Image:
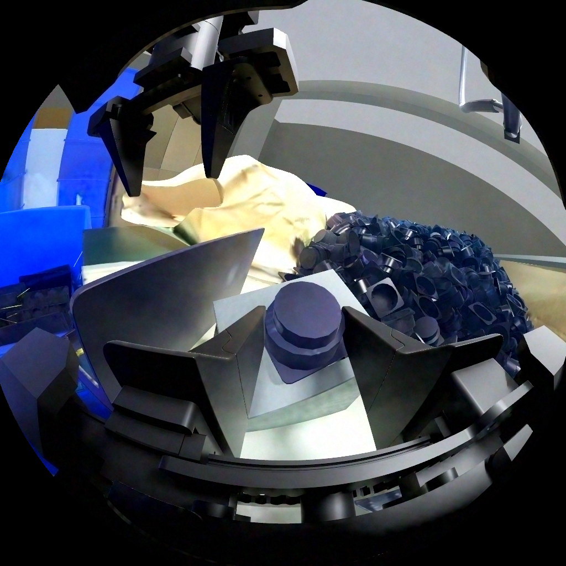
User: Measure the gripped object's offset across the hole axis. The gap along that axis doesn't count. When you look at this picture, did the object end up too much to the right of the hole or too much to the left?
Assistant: right
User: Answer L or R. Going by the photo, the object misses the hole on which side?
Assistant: R
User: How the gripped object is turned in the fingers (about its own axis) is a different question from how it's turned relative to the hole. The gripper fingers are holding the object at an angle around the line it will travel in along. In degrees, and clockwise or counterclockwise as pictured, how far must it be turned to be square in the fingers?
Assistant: 27 degrees, clockwise
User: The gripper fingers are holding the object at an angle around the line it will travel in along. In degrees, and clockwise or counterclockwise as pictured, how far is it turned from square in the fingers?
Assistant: 27 degrees, counterclockwise
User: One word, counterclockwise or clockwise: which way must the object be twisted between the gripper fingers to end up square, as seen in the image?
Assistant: clockwise
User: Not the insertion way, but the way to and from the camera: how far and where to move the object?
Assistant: 2.2 mm farther from the camera
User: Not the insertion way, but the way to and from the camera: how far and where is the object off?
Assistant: 2.2 mm too close to the camera
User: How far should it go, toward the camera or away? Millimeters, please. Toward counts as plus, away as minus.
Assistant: -2.2 mm
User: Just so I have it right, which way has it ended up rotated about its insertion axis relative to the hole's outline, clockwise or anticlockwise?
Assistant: Anticlockwise
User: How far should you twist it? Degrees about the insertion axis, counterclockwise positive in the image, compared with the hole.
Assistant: -5
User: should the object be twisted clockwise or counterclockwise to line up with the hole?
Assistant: clockwise
